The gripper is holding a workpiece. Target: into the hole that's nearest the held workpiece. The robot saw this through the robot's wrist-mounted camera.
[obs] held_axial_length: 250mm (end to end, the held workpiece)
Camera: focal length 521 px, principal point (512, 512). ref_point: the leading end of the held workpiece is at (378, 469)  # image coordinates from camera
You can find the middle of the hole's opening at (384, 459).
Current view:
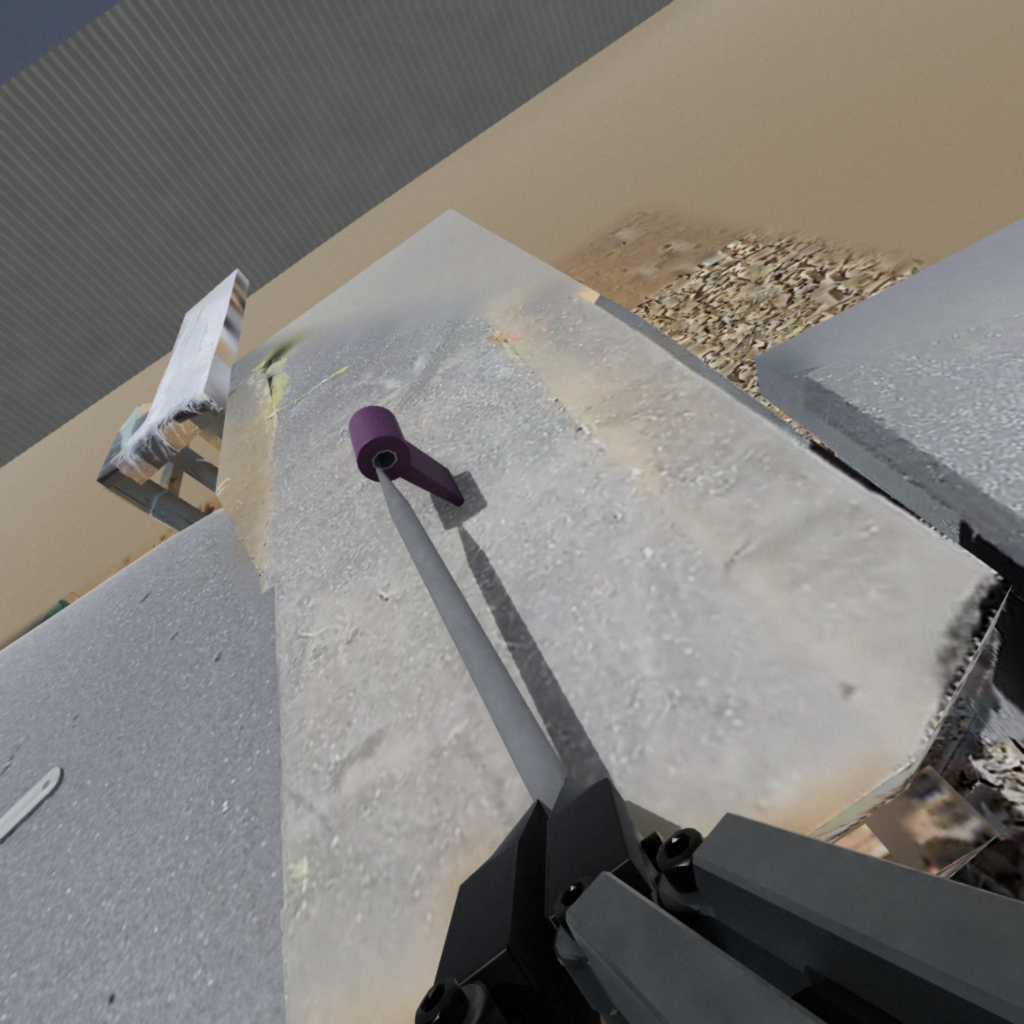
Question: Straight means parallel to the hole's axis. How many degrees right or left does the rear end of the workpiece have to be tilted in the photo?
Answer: 6° left.
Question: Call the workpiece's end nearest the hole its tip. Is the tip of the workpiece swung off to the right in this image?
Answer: No.
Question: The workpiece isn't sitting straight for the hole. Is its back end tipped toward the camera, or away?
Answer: Away
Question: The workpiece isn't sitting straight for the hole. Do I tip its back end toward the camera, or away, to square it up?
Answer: Toward
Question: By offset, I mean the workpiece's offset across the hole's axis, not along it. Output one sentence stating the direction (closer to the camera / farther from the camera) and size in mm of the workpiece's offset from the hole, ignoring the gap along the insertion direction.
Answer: The workpiece is 2.5 mm farther from the camera.
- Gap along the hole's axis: 1.4 mm
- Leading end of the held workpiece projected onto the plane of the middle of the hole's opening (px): (377, 467)
